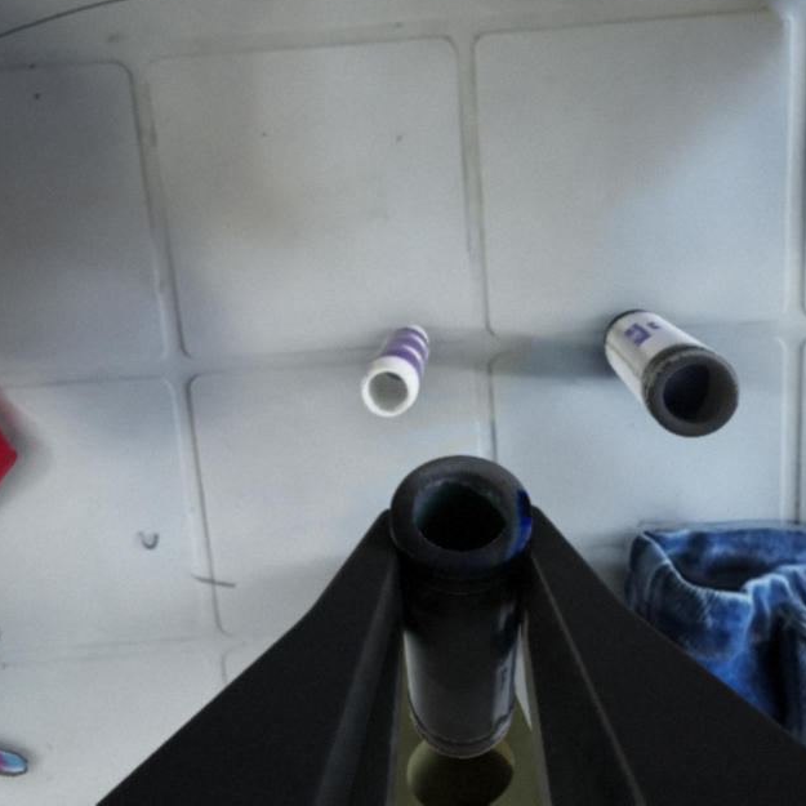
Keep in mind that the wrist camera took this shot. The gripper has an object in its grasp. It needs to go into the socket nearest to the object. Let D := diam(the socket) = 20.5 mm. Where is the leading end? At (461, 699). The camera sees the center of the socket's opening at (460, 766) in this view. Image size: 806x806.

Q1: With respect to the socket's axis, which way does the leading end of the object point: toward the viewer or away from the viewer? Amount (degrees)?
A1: Away, 28 degrees
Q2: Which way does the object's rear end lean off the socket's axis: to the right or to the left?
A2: Right
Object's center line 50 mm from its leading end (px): (460, 539)
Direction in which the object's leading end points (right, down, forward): [0.01, 0.80, 0.60]
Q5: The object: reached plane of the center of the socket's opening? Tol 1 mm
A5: No
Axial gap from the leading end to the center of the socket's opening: 13.7 mm
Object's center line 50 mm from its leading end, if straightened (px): (431, 447)
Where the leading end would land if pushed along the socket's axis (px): (469, 763)
